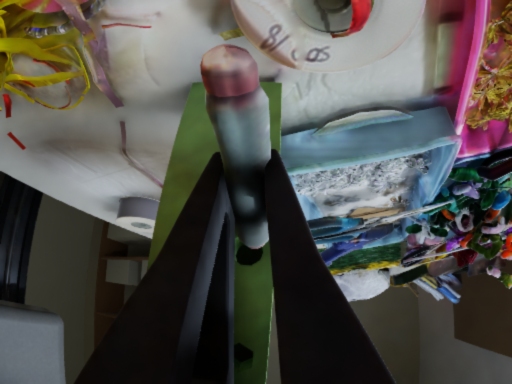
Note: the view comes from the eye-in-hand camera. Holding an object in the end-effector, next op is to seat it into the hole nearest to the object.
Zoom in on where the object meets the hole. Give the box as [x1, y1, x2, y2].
[180, 150, 320, 290]
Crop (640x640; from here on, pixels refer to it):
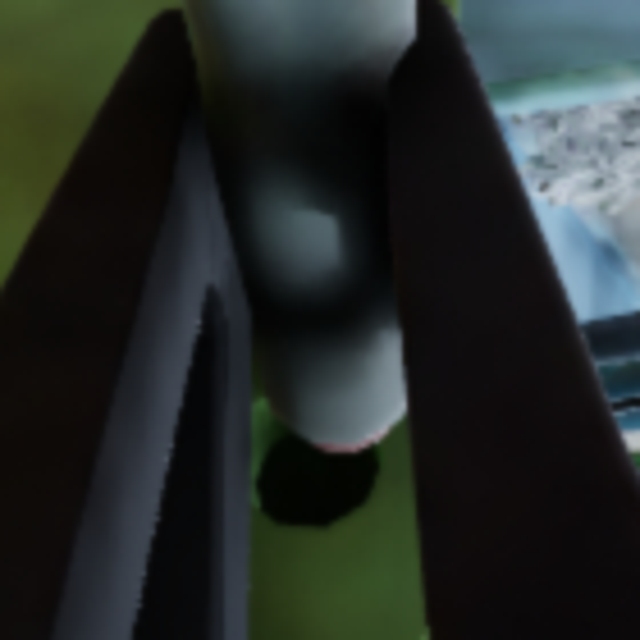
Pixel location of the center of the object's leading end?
(346,420)
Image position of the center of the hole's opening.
(307,453)
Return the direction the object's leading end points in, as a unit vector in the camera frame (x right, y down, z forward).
[0.07, 0.61, 0.79]
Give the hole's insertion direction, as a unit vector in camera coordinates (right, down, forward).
[0.04, 0.40, 0.92]
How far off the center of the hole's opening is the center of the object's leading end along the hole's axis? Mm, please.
Can't tell exactly when looking along the axis: roughly 0 to 9 mm. A look from the side would help.
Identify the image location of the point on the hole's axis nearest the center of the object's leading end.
(306,451)
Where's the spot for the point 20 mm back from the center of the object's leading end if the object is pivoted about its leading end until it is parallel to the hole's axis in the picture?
(334,355)
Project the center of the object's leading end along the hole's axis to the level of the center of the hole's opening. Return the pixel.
(346,422)
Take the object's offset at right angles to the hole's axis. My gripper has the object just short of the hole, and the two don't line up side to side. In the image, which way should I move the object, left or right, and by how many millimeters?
Left, 3.2 mm
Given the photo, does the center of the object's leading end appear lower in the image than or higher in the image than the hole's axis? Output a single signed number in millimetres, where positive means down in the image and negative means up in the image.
-2.6
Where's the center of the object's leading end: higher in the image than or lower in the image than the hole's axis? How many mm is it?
2.6 mm higher
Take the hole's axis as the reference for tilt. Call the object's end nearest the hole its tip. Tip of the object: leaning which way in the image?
Right
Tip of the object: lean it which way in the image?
Left
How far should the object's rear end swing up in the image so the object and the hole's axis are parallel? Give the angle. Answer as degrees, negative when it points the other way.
-14
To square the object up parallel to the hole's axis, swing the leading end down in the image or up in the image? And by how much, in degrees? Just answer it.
14 deg up
